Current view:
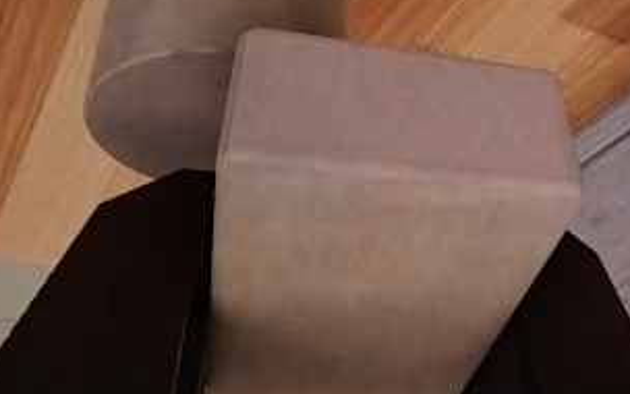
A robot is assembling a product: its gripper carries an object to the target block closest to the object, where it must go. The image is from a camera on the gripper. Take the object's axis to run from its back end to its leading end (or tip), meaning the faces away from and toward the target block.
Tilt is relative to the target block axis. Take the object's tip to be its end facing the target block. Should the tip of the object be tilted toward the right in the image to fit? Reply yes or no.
no

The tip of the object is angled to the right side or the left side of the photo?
It is angled to the right side.

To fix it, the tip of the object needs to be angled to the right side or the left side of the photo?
It needs to be angled to the left side.

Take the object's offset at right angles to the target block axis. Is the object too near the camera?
No

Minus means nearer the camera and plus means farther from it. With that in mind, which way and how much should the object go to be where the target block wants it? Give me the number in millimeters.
-4.0 mm

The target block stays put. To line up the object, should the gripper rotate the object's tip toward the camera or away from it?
Rotate the tip 7° toward the camera.

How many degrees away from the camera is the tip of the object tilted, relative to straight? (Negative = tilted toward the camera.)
7°

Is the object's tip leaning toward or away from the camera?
It's leaning away from the camera.

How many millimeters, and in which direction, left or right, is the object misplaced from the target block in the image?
15.5 mm, right

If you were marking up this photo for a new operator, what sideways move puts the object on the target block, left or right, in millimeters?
Left, 15.5 mm
